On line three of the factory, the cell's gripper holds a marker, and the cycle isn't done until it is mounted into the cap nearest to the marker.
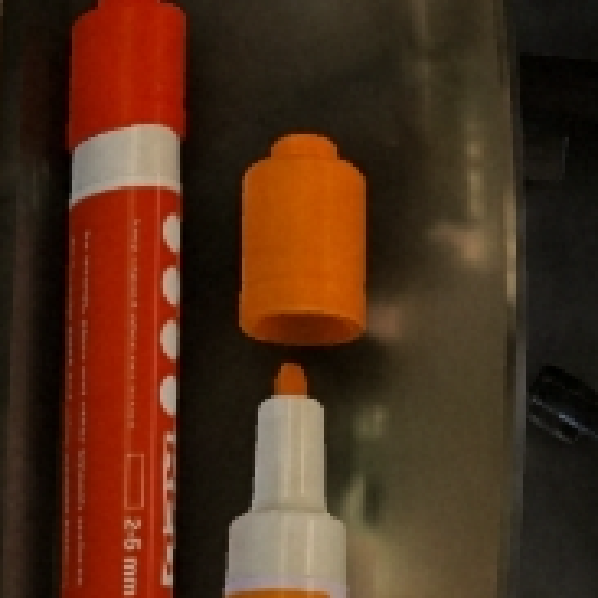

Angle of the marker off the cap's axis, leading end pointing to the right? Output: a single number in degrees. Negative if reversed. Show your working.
Leading end at [291, 365]
30 mm back along its center line: [290, 559]
If it were straight, that would be at [287, 562]
The difference has a component of 3.4 px to the right
At about 6.97 px/mm, that's 3.4 / 6.97 = 0.5 mm
Its back end leans asin(0.5 / 30) = 1° that way, so its leading end points to the left
Answer: -1
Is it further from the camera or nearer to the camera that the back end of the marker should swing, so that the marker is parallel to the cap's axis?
further
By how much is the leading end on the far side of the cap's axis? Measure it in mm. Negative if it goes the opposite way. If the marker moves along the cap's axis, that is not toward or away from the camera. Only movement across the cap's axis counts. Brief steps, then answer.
Leading end at [291, 365], cap at [302, 329]
Gap along the axis ≈ 4.5 mm
Pushed straight in, it lands at [291, 337]
Its miss has a component of 8.6 px further from the camera
Scale that way ≈ 2.0 px/mm
Offset = 8.6 / 2.0 = 4.3 mm
Answer: 4.3
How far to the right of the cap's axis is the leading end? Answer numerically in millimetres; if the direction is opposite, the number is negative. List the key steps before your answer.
Leading end at [291, 365], cap at [302, 329]
Gap along the axis ≈ 4.5 mm
Pushed straight in, it lands at [291, 337]
Its miss has a component of 10.7 px to the left
Scale that way ≈ 6.9 px/mm
Offset = 10.7 / 6.9 = 1.6 mm
Answer: -1.6
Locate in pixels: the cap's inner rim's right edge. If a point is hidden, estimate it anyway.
[351, 331]
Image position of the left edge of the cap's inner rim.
[253, 327]
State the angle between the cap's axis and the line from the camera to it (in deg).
72 degrees
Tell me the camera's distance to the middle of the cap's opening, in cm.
16.6 cm
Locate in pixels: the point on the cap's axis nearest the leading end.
[302, 357]
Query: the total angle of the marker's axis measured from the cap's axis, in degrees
6 degrees
